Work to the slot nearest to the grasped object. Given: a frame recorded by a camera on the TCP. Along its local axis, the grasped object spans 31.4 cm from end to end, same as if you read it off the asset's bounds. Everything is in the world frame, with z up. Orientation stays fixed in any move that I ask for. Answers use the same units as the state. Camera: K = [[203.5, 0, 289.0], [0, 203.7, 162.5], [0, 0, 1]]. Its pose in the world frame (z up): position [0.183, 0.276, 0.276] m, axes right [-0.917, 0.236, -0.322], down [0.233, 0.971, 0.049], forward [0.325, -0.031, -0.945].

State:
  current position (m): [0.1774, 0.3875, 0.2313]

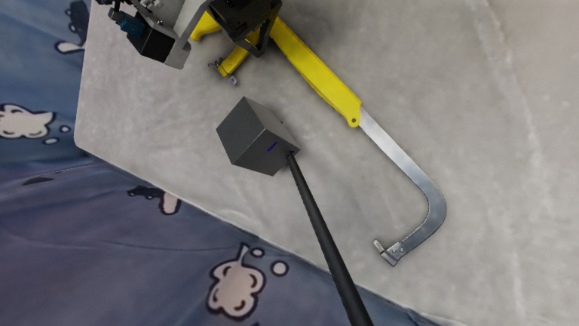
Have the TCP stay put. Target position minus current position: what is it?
[0.0000, 0.0000, 0.0000]
